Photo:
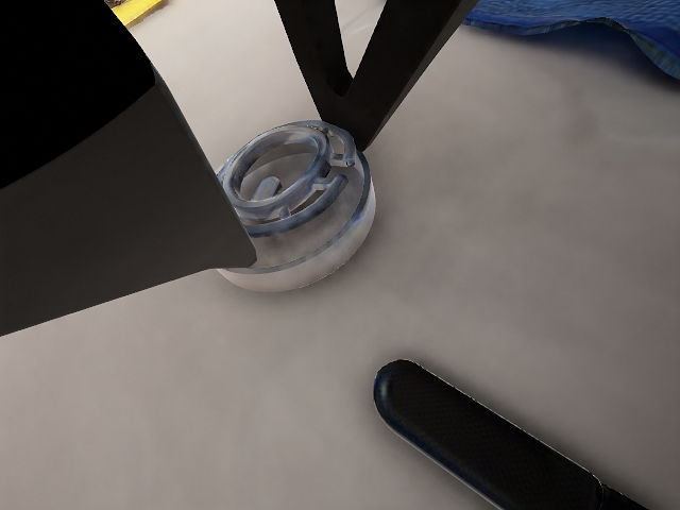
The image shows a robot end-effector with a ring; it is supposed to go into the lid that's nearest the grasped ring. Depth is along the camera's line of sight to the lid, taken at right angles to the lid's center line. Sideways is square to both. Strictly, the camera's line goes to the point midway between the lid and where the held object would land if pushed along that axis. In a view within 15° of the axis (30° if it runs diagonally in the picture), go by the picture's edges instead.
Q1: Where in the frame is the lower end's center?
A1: (284, 175)
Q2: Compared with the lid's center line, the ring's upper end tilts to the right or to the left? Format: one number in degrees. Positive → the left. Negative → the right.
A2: 2.7
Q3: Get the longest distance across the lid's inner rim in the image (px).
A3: 178
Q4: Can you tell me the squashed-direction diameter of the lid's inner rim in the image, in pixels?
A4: 120
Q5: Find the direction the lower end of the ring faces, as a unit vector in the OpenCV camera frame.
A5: [0.33, 0.60, 0.73]
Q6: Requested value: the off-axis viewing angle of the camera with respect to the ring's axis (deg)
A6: 56.6
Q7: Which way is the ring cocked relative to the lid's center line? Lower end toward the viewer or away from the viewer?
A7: toward
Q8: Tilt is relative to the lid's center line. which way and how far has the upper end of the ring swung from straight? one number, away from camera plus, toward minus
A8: +5.9°
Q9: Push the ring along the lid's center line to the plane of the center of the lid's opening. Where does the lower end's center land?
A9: (290, 186)
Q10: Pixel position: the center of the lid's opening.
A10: (277, 192)
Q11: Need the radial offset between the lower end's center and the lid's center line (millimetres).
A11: 3.6
